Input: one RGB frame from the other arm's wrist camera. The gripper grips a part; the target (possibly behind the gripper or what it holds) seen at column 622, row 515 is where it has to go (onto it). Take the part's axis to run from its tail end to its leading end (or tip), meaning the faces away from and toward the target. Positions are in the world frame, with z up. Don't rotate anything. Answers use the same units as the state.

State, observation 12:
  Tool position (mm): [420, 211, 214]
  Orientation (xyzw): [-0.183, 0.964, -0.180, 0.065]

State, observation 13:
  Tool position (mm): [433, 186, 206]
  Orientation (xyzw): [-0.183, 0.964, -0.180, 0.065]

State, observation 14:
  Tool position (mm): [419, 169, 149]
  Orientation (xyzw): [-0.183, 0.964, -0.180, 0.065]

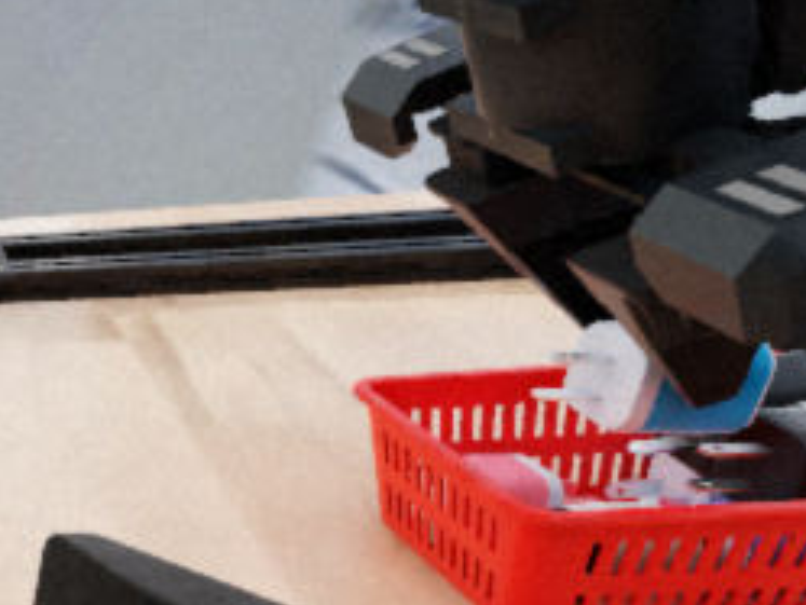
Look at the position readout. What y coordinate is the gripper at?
169 mm

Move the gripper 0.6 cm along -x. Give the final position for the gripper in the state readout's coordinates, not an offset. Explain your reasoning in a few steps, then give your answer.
Now at [419, 169, 149]
Move by [-6, 0, 0]
x: 419 - 6 = 413
y: 169 + 0 = 169
z: 149 + 0 = 149
Final answer: [413, 169, 149]
